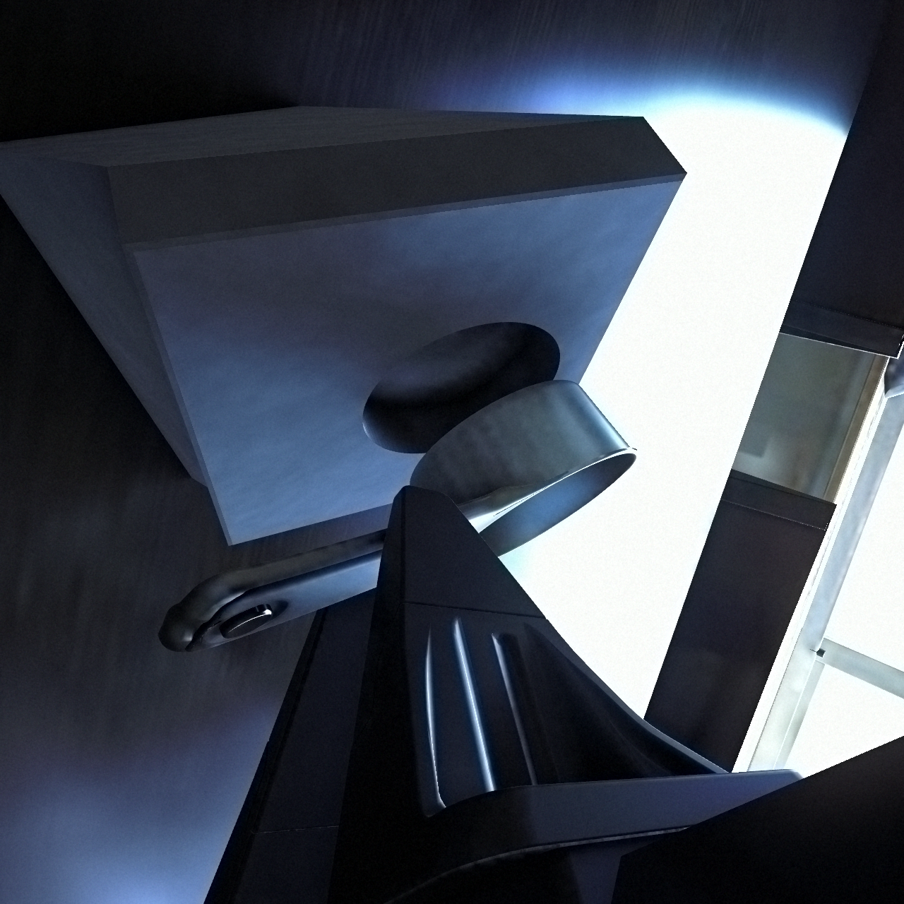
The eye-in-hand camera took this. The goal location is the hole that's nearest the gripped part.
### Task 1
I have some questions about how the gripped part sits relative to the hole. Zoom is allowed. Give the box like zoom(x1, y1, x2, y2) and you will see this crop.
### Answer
zoom(310, 200, 760, 650)
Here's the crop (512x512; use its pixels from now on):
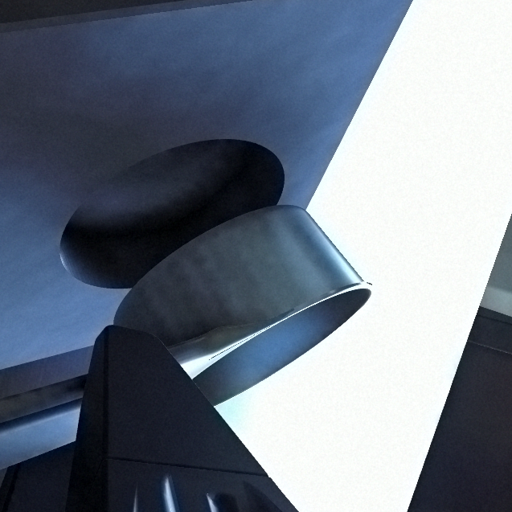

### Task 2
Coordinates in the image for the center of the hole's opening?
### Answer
(174, 222)

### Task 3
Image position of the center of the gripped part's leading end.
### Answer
(209, 270)

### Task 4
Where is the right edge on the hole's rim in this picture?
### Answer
(284, 172)

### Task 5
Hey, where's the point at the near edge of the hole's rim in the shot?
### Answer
(145, 158)

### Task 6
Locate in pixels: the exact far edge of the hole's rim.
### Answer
(197, 270)

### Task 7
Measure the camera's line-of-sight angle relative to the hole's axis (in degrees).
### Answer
59.6

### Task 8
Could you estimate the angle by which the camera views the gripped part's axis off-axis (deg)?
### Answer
72.7

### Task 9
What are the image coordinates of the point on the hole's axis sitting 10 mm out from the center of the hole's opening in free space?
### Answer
(189, 255)

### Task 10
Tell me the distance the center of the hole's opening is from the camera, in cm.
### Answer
18.4 cm

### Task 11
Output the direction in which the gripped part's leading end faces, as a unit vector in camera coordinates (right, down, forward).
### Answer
[-0.48, -0.82, 0.31]

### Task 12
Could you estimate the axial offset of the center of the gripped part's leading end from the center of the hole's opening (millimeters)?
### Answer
12.1

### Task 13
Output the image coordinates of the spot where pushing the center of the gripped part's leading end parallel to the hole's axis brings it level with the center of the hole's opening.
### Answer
(191, 231)

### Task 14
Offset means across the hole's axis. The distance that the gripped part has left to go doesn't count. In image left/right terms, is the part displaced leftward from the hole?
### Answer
No

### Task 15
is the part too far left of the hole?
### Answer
no

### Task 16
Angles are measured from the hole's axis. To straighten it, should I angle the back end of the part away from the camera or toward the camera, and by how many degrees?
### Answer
Toward the camera, 8.4 degrees

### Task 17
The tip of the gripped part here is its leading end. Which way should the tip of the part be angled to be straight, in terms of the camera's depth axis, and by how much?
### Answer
Away from the camera, 8.4°

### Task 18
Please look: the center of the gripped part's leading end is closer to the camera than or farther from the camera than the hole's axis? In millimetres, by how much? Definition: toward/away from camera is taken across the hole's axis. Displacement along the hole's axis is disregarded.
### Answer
7.5 mm farther

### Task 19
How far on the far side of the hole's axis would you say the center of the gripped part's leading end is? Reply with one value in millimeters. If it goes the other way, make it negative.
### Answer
7.5
